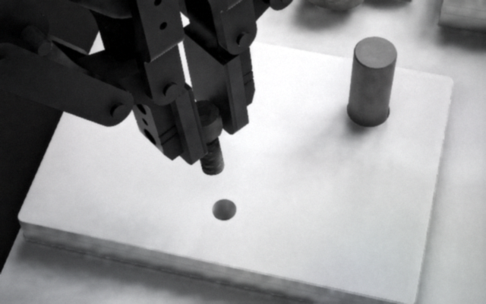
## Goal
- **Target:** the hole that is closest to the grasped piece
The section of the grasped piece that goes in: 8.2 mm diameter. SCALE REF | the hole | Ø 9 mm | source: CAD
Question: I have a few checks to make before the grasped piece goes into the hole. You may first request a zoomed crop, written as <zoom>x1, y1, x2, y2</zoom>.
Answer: <zoom>160, 90, 300, 230</zoom>
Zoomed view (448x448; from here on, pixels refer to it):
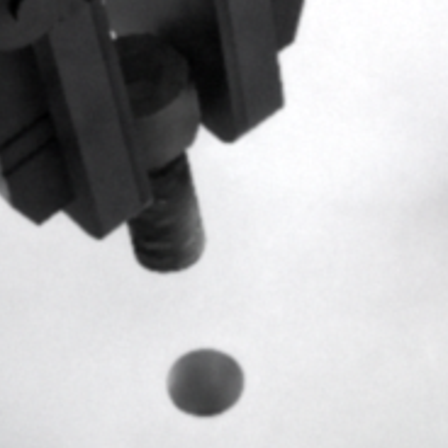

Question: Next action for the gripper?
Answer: Swing the grasped piece's rear end 5° right and 8° to the near side, pivoting on its bottom. Move the grasped piece 2.5 mm right and 3.9 mm to the near side. Then push it straight in.

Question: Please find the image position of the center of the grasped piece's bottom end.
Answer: (170, 248)

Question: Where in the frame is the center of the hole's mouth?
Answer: (204, 382)

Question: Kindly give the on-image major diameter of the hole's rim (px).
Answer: 77 px

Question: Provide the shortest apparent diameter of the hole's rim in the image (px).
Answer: 66 px

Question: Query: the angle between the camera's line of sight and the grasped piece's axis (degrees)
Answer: 41°

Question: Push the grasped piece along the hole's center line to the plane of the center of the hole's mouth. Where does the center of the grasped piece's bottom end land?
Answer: (180, 355)

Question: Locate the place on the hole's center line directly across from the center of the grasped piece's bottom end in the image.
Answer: (196, 275)

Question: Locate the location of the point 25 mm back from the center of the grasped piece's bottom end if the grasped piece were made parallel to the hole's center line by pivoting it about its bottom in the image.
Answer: (158, 118)
